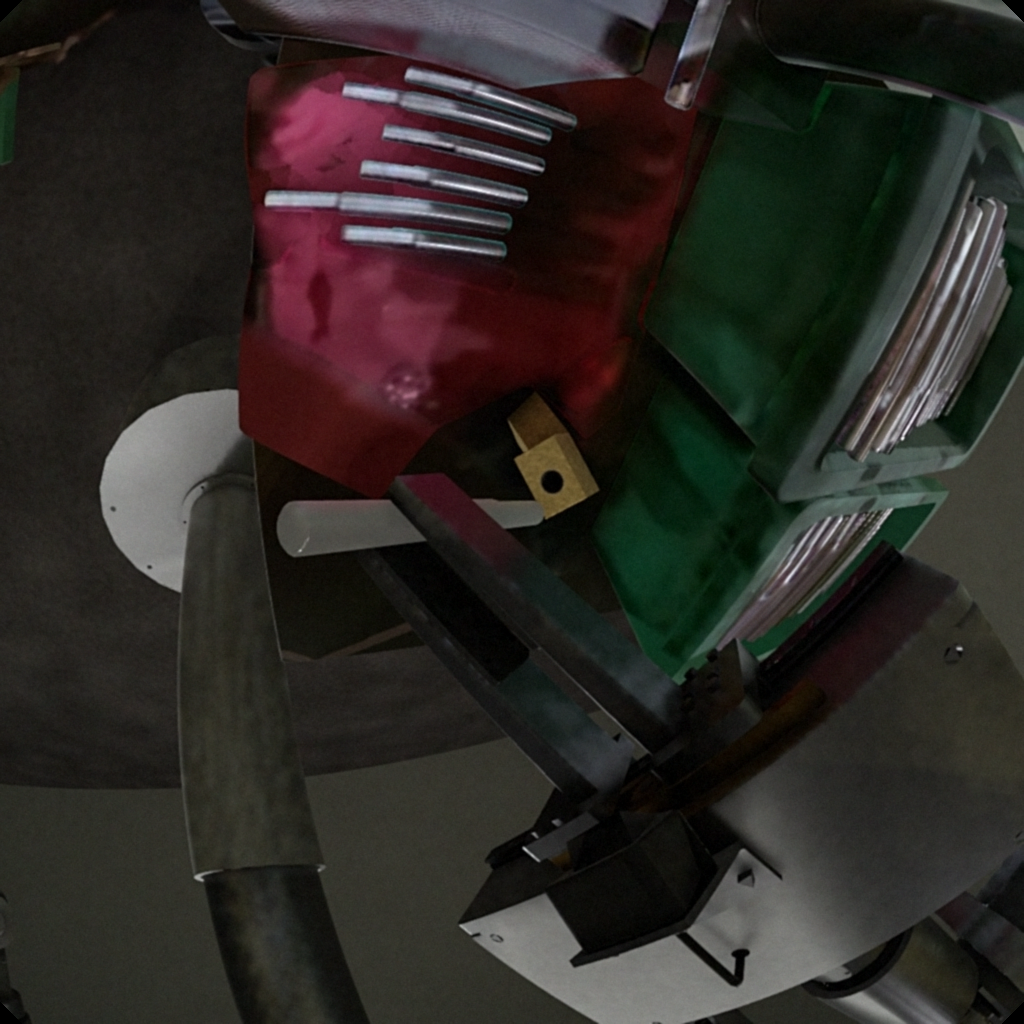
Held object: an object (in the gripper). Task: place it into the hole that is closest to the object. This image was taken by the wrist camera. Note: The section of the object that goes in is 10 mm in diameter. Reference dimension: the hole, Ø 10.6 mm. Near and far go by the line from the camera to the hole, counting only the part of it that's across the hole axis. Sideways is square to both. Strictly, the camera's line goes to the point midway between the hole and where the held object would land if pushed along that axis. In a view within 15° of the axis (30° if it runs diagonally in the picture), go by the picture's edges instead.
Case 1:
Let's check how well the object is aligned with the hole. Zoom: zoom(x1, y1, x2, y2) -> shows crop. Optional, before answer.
zoom(480, 450, 590, 560)
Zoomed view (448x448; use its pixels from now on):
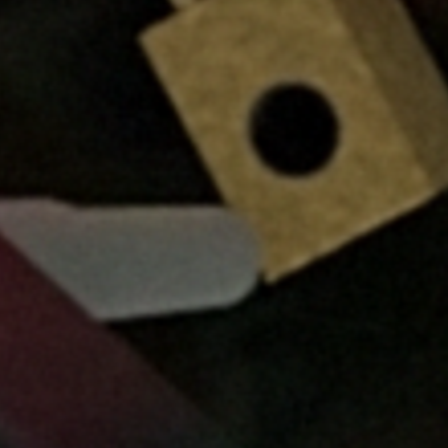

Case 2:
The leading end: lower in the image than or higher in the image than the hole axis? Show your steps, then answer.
Leading end at (220, 256), hole at (293, 130)
Gap along the axis ≈ 25.9 mm
Pushed straight in, it lands at (306, 213)
Its miss has a component of 81.8 px down in the image
Scale that way ≈ 8.74 px/mm
Offset = 81.8 / 8.74 = 9.4 mm
Answer: Lower

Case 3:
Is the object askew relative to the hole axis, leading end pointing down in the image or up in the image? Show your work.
Leading end at (220, 256)
30 mm back along its center line: (85, 265)
If it were straight, that would be at (92, 319)
The difference has a component of 52.5 px up in the image
At about 11.19 px/mm, that's 52.5 / 11.19 = 4.7 mm
Its tail end leans asin(4.7 / 30) = 9° that way, so its leading end points down in the image
Answer: Down
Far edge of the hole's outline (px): (254, 147)
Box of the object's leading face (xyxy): [177, 208, 265, 304]
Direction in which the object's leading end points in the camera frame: [0.44, -0.03, 0.90]
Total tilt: 9°
